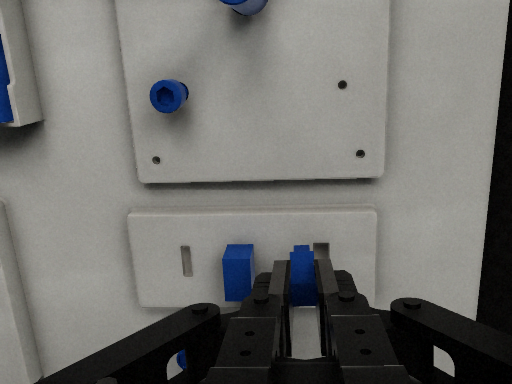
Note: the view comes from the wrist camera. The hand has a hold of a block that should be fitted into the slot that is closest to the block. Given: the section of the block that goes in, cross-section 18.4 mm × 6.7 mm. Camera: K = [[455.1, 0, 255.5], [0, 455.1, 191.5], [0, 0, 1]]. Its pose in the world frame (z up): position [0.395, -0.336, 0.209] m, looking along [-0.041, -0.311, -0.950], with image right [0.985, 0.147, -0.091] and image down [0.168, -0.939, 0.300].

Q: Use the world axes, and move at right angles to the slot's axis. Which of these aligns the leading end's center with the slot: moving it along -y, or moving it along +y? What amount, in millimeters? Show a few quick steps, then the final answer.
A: Move right ≈ 8.5 mm, along [0.97, 0.24, 0.00]
Move to the far side ≈ 7.0 mm, along [0.24, -0.97, 0.00]
y: 8.5 × 0.24 + 7.0 × -0.97 = -4.8 mm
So: -y, 4.8 mm

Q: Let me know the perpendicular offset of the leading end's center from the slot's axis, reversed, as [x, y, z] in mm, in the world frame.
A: [9.9, -4.8, 0.0]

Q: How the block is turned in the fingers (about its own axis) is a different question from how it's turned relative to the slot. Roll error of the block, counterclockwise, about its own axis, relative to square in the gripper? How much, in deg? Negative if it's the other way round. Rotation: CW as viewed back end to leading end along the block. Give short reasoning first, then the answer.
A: Across its leading end, its midline runs from [294, 265] to [310, 264]
Square in the fingers, that would run from [294, 265] to [310, 264]
So it's rolled about 0°
So: 0

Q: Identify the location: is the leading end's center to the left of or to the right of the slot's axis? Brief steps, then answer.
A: Leading end at [302, 264], slot at [321, 262]
Gap along the axis ≈ 16.1 mm
Pushed straight in, it lands at [302, 249]
Its miss has a component of 18.4 px left
Scale that way ≈ 2.16 px/mm
Offset = 18.4 / 2.16 = 8.5 mm
So: left

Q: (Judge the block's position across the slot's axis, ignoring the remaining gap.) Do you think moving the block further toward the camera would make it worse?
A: Yes

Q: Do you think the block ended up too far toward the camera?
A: Yes

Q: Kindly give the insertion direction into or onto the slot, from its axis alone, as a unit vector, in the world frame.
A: [0.00, 0.00, -1.00]

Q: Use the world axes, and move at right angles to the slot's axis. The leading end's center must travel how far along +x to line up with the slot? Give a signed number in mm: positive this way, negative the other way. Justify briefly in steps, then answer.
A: Move right ≈ 8.5 mm, along [0.97, 0.24, 0.00]
Move to the far side ≈ 7.0 mm, along [0.24, -0.97, 0.00]
x: 8.5 × 0.97 + 7.0 × 0.24 = 9.9 mm
So: 9.9

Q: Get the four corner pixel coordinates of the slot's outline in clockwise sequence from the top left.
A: [312, 243], [329, 242], [330, 280], [314, 280]

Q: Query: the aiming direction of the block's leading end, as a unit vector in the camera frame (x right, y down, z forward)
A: [0.08, -0.29, 0.95]

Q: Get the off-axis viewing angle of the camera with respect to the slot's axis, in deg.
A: 26°

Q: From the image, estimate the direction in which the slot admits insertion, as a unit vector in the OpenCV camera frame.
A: [0.09, -0.30, 0.95]

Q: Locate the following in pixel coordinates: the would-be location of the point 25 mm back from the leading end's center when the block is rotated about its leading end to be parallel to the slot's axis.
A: [303, 294]
